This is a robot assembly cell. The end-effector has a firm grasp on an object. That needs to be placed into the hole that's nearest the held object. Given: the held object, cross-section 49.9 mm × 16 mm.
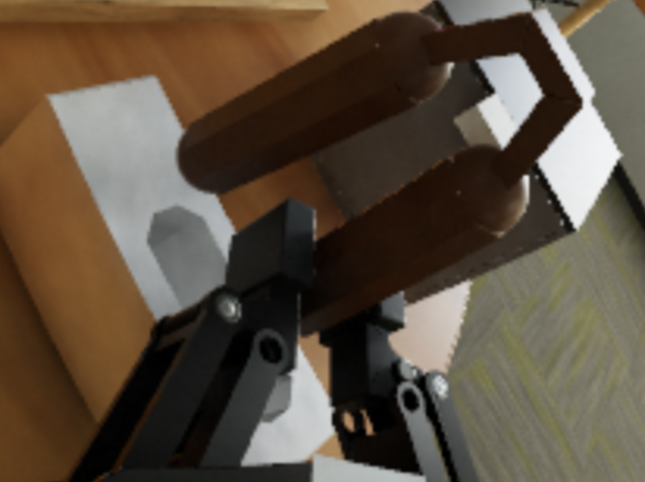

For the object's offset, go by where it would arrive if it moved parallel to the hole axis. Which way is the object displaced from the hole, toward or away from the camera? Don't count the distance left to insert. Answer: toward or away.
away
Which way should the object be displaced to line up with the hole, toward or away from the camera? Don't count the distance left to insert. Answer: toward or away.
toward
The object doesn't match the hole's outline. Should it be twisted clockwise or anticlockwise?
clockwise
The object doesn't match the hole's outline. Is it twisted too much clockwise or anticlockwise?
anticlockwise
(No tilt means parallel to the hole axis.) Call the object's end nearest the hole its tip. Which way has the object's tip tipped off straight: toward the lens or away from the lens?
Toward the lens, by 2°.
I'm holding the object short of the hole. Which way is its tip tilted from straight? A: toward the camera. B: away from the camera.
A
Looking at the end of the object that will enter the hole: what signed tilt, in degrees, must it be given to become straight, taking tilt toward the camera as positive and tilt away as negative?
-2°
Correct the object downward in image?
Yes
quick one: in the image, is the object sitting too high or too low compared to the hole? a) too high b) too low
a
